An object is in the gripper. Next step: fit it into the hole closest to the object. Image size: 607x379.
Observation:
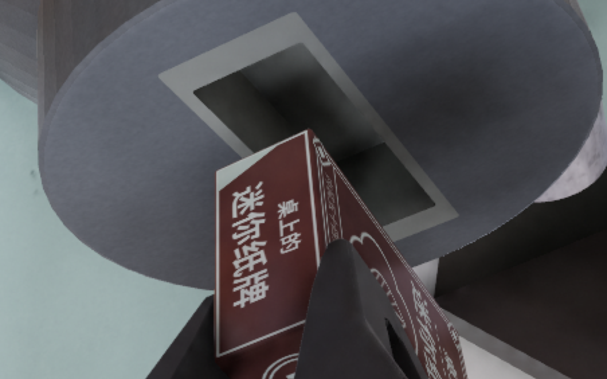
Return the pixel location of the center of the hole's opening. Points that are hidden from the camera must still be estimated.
x=325, y=153

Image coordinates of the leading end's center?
x=344, y=256

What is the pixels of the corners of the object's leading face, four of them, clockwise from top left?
x=213, y=170, x=310, y=125, x=458, y=331, x=372, y=364

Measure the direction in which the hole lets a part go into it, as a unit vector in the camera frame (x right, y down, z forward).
[-0.14, -0.77, 0.63]

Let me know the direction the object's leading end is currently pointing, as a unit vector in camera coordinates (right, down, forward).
[-0.04, -0.61, 0.79]

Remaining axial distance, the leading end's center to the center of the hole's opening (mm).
21 mm

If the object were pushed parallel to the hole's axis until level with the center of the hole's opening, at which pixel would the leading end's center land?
x=324, y=163

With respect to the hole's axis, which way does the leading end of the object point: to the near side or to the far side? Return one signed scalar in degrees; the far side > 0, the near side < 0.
14

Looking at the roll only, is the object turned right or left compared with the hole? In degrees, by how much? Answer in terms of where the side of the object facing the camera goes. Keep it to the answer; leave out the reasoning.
left, 1°

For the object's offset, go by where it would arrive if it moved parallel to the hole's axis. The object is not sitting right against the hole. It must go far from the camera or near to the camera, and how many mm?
Near to the camera, by 3 mm.

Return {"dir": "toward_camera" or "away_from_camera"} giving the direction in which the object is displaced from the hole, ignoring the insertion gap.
{"dir": "away_from_camera"}

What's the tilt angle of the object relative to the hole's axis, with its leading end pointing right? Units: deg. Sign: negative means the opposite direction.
4
